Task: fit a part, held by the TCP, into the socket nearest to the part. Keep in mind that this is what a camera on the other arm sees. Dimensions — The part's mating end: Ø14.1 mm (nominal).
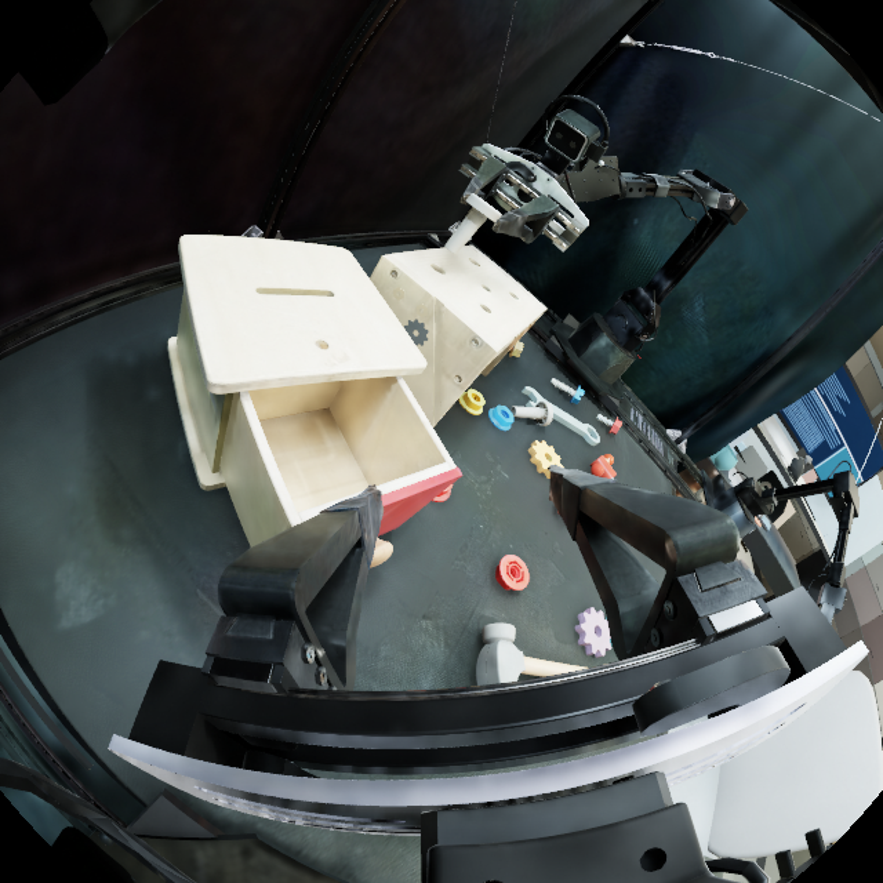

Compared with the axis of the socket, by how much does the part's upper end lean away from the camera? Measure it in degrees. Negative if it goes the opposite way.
+7
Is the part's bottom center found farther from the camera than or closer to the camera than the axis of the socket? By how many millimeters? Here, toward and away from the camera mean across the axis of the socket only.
Hard to tell from this view: somewhere between 6.0 mm closer and 10.0 mm farther. I'd look again from closer, or from another side.
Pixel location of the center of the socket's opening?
(438, 268)
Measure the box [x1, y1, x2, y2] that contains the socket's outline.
[430, 263, 445, 274]
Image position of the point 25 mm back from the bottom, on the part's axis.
(466, 229)
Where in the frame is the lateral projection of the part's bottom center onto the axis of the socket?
(450, 251)
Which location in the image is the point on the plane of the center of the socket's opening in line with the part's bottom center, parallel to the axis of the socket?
(438, 267)
